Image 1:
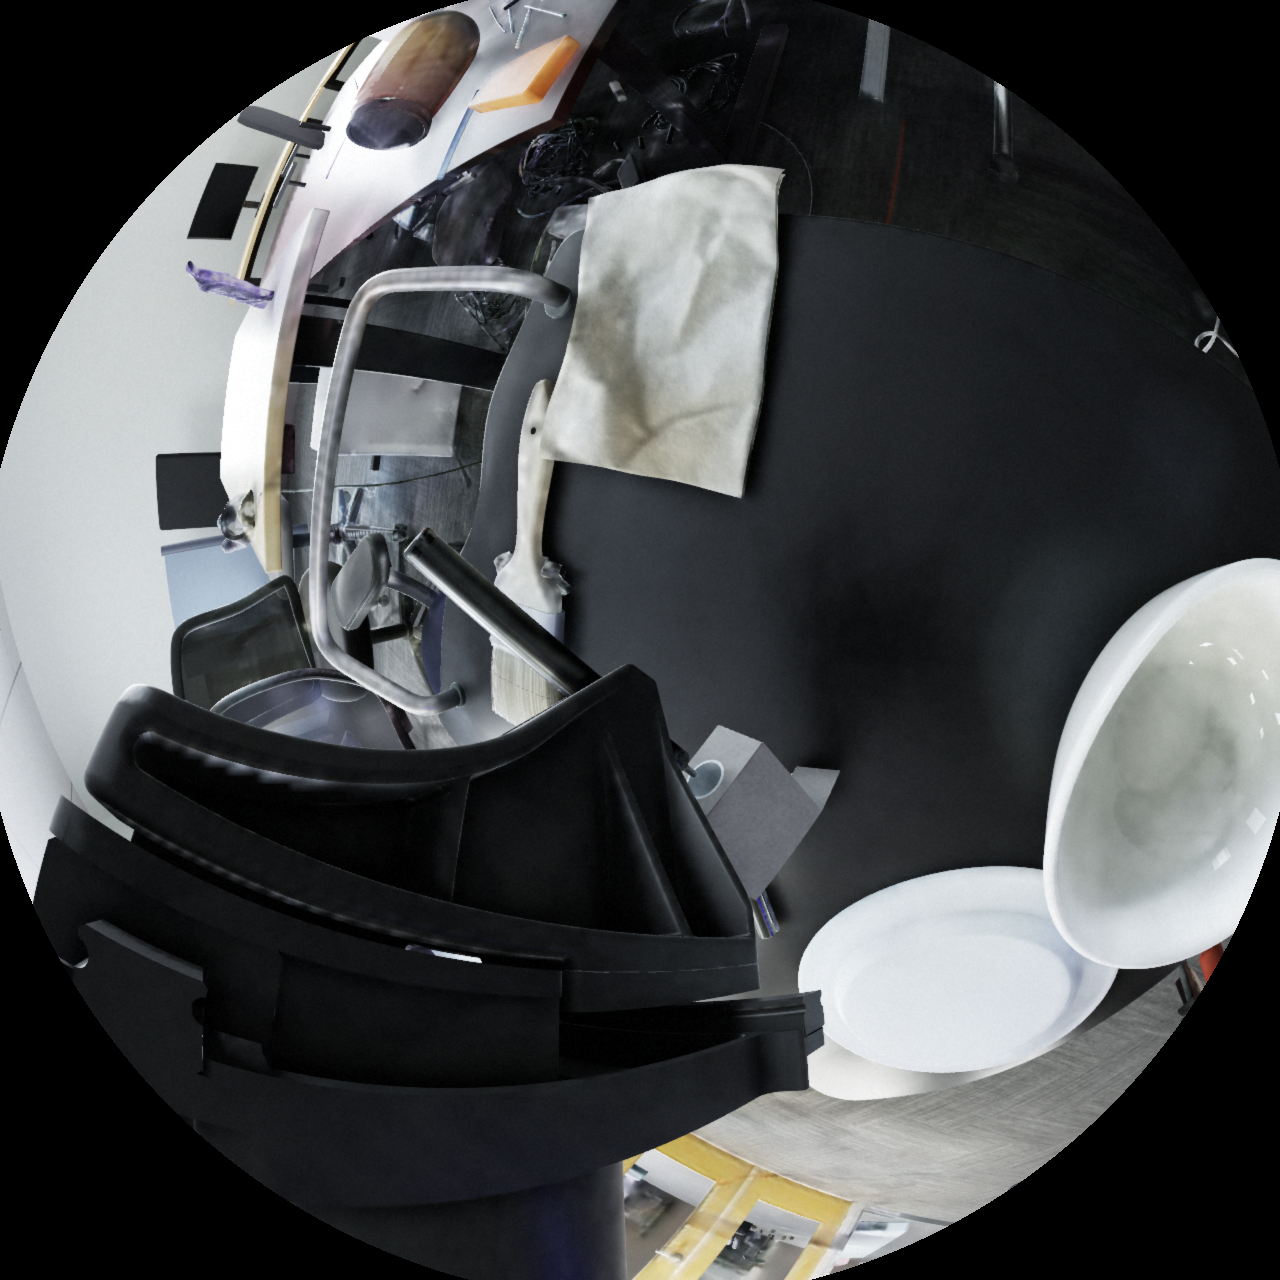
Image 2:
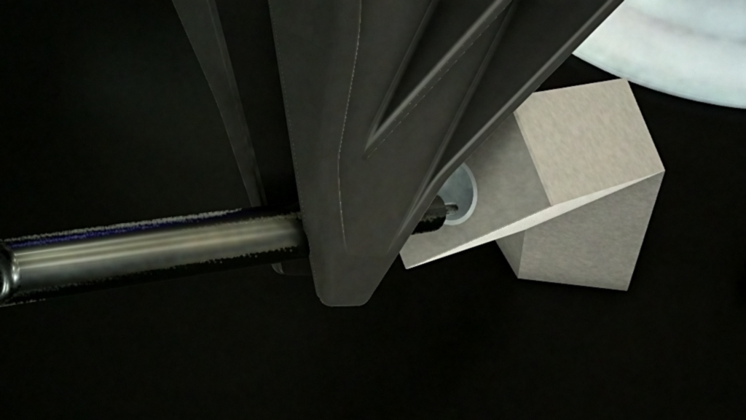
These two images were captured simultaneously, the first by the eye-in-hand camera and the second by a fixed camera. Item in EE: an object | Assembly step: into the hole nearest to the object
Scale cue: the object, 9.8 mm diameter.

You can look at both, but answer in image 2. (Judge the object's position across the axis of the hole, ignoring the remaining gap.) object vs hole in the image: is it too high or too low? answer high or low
low

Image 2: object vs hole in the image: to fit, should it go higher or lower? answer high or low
high

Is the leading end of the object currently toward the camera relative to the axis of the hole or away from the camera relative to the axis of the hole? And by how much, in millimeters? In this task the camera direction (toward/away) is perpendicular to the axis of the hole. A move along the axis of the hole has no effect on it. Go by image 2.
toward, 1.0 mm

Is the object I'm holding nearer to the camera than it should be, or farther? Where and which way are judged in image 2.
It's nearer than it should be.

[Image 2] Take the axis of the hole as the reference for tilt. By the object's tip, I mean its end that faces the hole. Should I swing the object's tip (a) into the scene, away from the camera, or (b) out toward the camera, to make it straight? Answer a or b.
b

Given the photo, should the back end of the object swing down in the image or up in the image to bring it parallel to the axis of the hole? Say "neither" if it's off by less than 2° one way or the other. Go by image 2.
down
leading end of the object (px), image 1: [695, 775]
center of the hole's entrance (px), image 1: [704, 779]
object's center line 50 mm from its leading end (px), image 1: [585, 688]
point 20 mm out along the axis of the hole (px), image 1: [666, 743]
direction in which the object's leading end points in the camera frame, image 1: [0.63, 0.61, 0.47]
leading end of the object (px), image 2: [456, 207]
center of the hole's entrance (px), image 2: [448, 190]
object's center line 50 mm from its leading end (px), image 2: [288, 231]
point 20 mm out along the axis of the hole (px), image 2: [385, 206]
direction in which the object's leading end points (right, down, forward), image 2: [0.62, -0.08, 0.78]
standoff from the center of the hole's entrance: 0.3 mm
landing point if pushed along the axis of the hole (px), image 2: [456, 207]
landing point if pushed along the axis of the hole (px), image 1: [696, 775]
